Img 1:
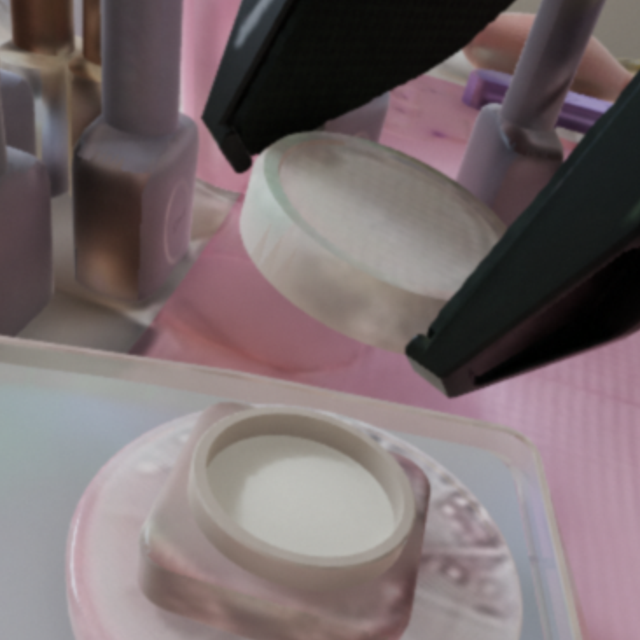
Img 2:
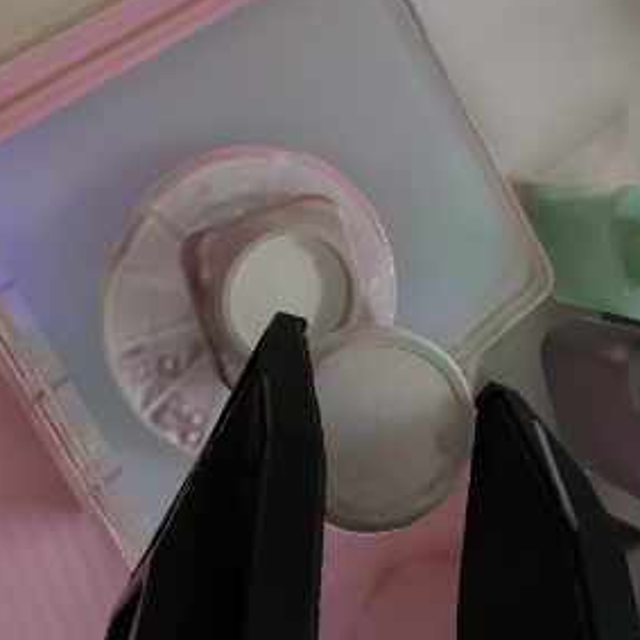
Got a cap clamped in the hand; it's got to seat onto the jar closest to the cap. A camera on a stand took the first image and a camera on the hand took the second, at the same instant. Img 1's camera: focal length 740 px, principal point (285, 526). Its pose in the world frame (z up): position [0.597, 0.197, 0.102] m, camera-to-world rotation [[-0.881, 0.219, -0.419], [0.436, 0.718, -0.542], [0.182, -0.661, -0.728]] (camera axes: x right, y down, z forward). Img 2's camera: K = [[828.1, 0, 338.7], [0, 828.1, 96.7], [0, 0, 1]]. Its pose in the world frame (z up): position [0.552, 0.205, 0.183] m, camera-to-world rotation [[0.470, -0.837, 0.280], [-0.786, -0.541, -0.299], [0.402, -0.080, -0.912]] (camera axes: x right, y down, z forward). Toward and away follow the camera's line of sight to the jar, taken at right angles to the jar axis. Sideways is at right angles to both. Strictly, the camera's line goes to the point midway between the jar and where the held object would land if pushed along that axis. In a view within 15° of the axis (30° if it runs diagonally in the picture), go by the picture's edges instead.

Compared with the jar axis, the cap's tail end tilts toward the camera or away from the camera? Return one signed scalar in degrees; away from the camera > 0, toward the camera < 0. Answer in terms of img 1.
-2
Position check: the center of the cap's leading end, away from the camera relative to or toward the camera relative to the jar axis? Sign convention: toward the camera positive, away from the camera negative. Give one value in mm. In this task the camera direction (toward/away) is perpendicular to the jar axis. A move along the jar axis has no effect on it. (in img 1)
-17.9
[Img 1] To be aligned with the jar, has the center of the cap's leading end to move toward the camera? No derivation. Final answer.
Yes
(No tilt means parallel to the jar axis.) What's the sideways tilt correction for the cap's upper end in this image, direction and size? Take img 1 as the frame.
Left, 8°
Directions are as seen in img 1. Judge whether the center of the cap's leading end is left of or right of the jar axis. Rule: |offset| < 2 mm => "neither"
neither
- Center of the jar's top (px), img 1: (304, 478)
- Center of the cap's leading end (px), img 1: (372, 263)
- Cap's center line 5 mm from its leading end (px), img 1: (390, 223)
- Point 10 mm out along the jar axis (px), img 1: (324, 409)
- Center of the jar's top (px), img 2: (294, 296)
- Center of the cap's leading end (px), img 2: (368, 420)
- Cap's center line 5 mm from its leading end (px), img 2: (378, 430)
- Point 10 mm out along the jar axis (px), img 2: (315, 304)
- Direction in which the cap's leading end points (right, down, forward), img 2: [-0.27, 0.08, 0.96]
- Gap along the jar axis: 17.6 mm
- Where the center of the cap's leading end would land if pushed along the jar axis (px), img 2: (324, 393)
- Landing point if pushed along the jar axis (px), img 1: (335, 389)
